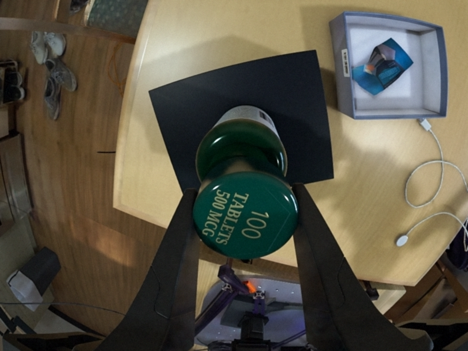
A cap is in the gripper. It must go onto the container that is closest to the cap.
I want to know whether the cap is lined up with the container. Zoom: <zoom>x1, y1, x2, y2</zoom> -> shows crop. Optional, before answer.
<zoom>170, 90, 320, 240</zoom>
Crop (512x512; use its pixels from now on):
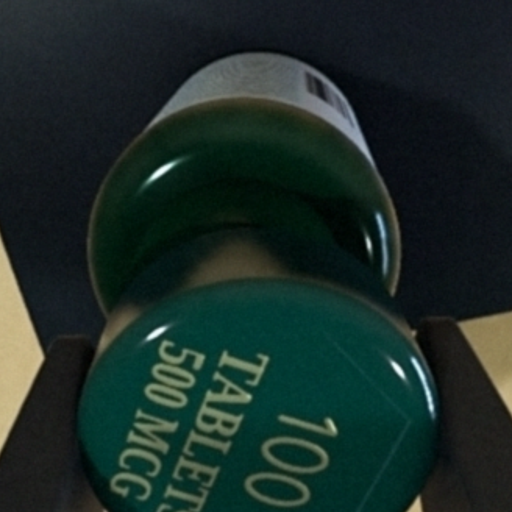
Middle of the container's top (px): (230, 334)
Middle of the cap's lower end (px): (256, 373)
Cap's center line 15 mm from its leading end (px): (259, 442)
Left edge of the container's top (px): (111, 319)
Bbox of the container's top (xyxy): [112, 221, 350, 433]
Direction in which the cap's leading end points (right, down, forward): [0.02, -0.41, 0.91]
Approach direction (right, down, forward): [0.09, -0.41, 0.91]
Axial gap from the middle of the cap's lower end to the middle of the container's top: 4 mm
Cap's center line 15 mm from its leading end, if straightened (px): (249, 442)
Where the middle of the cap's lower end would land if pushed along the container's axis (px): (257, 357)
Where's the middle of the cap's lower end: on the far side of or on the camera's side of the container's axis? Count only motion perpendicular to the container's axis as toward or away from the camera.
Far side
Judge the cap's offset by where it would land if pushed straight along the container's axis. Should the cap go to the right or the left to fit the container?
It should go to the left.
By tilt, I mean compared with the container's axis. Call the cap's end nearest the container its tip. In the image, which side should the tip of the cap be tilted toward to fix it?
Right
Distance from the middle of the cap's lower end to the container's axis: 5 mm
